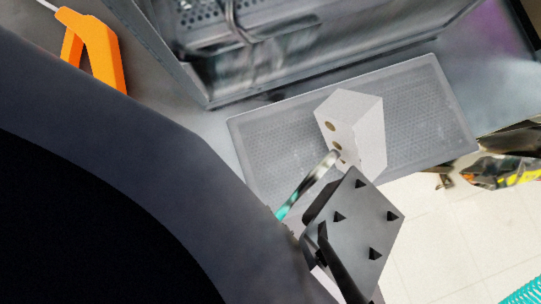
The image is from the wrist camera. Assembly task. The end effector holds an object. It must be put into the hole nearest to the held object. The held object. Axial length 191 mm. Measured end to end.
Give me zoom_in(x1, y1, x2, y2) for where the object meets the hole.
zoom_in(280, 100, 380, 200)
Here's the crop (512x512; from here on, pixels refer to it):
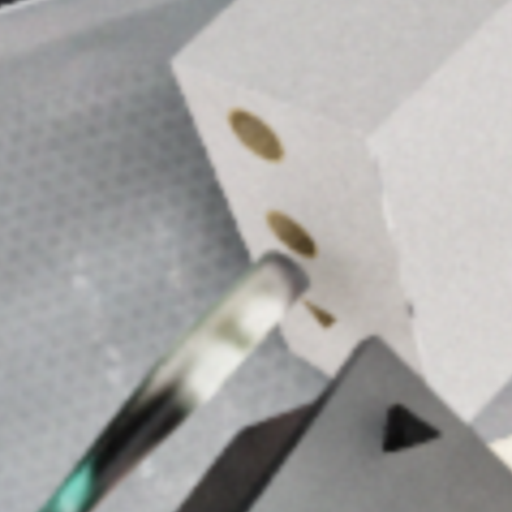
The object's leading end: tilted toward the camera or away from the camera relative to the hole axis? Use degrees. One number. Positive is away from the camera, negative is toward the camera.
+8
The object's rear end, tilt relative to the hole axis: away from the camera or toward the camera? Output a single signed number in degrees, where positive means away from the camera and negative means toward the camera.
-8
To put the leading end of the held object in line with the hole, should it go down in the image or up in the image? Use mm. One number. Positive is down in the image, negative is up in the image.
-4.4
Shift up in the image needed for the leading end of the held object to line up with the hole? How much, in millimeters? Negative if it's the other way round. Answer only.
+4.4
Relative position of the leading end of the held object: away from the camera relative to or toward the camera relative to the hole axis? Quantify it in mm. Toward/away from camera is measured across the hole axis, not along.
Unclear from this view: probably between 12.0 mm toward and 2.0 mm toward. I'd look again from closer, or from another side.
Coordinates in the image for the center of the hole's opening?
(291, 234)
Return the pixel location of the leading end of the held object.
(286, 270)
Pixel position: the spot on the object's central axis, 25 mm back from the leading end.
(202, 355)
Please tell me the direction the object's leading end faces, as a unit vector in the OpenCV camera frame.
[0.72, -0.64, 0.24]
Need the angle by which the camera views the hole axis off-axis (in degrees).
68
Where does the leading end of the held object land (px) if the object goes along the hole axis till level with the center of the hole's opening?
(312, 244)
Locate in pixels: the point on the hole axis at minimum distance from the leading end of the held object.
(265, 259)
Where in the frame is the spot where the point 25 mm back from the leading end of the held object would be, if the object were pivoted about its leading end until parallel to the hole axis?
(198, 359)
